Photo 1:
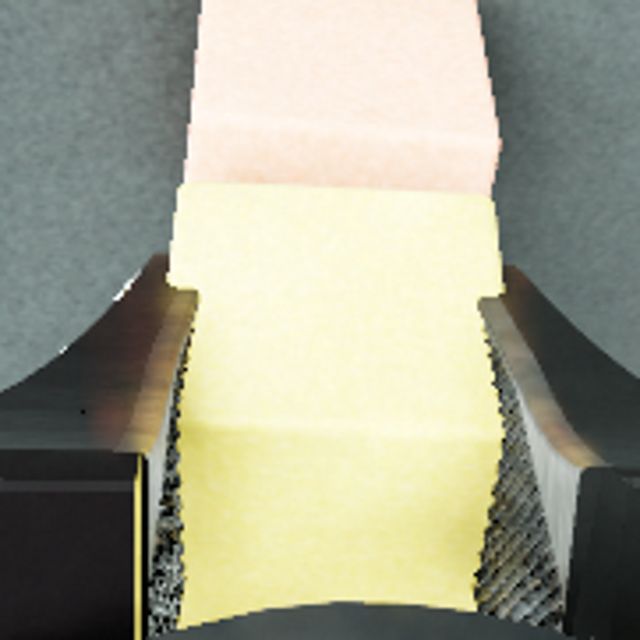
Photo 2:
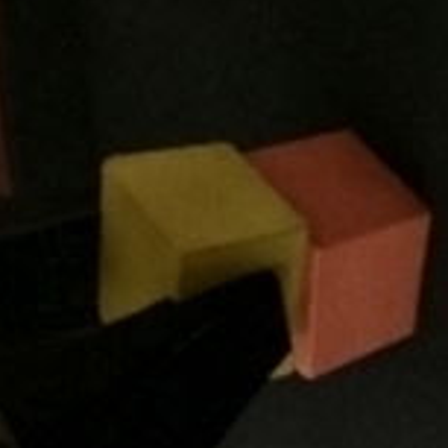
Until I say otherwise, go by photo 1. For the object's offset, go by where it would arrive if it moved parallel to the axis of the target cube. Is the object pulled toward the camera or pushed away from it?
pushed
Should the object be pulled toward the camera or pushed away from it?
pulled
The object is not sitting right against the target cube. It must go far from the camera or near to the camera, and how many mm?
Near to the camera, by 4 mm.
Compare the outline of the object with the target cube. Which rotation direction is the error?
Counterclockwise
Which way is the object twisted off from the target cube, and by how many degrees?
Counterclockwise, 4°
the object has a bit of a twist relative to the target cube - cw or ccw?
ccw
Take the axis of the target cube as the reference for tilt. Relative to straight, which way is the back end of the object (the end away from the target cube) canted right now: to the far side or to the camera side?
Far side
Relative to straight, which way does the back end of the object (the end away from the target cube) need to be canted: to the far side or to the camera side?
Camera side
